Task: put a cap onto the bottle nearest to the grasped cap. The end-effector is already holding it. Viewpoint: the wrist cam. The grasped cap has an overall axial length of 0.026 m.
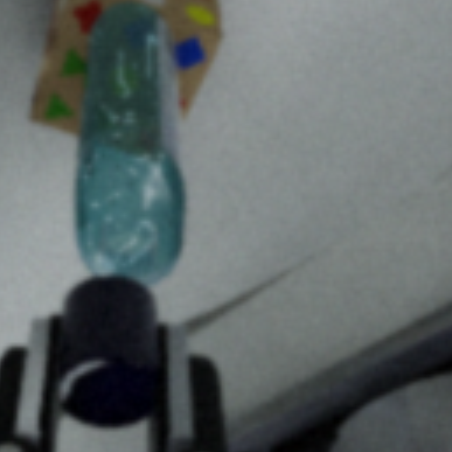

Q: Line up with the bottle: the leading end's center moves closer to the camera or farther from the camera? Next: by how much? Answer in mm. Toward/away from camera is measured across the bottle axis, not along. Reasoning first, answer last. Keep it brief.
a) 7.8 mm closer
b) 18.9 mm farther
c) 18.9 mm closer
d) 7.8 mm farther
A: Leading end at [109, 310], bottle at [127, 231]
Gap along the axis ≈ 39.3 mm
Pushed straight on, it lands at [112, 207]
Its miss has a component of 23.4 px closer to the camera
Scale that way ≈ 3.0 px/mm
Offset = 23.4 / 3.0 = 7.8 mm
Answer: d
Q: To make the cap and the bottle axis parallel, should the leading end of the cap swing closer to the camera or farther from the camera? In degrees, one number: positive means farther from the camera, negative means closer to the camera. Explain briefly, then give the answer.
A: Leading end at [109, 310]
20 mm back along its center line: [109, 373]
If it were straight, that would be at [108, 375]
The difference has a component of 1.7 px closer to the camera
At about 3.06 px/mm, that's 1.7 / 3.06 = 0.6 mm
Its tail end leans asin(0.6 / 20) = 2° that way, so its leading end points farther from the camera
Answer: -2
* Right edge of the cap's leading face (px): [157, 310]
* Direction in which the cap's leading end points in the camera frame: [0.01, -0.74, 0.68]
